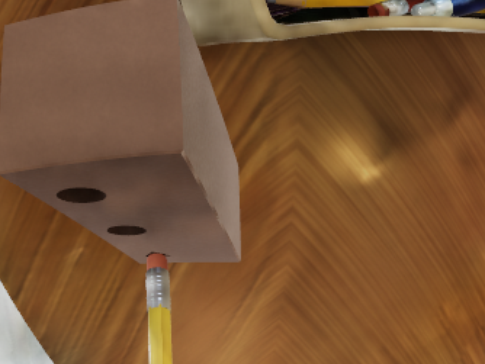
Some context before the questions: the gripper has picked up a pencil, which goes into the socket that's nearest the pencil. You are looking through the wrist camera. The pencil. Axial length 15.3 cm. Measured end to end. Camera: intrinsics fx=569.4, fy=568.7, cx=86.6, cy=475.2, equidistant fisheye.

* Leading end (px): (156,257)
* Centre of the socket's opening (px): (126,230)
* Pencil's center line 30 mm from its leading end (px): (159,345)
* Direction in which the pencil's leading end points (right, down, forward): [0.01, -1.00, 0.09]
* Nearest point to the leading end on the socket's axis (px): (126,257)
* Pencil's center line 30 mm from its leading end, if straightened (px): (156,350)
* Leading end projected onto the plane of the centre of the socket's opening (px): (156,230)

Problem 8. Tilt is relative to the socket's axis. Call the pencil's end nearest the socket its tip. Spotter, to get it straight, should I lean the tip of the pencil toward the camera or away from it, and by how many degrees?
Toward the camera, 16°

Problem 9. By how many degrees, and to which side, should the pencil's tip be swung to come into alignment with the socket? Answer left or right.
2 degrees, right

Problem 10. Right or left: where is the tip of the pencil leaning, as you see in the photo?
left
